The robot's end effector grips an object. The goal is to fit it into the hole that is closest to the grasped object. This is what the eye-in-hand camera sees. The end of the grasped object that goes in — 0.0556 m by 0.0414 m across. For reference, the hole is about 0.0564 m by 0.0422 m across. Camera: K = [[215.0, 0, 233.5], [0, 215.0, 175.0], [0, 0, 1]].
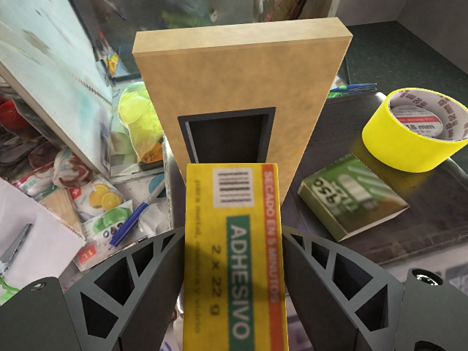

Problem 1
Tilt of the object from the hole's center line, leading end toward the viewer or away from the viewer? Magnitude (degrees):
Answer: 21° toward
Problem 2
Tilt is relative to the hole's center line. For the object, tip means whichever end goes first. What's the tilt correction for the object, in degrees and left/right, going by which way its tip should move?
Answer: 6° left
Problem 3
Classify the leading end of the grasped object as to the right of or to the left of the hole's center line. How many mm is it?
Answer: 0.7 mm left
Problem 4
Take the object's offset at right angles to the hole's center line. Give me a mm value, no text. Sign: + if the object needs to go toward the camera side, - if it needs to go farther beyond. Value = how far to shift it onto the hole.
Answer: 2.2
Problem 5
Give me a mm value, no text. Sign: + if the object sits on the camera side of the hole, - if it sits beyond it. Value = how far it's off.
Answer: -2.2
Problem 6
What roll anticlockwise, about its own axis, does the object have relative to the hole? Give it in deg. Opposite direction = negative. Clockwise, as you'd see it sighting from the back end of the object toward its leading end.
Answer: 0
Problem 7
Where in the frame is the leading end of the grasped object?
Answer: (231, 174)
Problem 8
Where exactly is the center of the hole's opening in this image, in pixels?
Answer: (229, 153)
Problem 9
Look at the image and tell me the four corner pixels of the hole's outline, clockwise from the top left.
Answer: (184, 121), (269, 113), (259, 174), (200, 180)
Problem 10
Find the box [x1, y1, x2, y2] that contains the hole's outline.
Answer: [184, 113, 269, 180]
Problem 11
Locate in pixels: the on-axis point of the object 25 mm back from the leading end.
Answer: (232, 218)
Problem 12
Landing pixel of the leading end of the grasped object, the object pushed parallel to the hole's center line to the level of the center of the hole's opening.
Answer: (228, 155)
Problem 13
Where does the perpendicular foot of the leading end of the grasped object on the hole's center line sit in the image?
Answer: (232, 172)
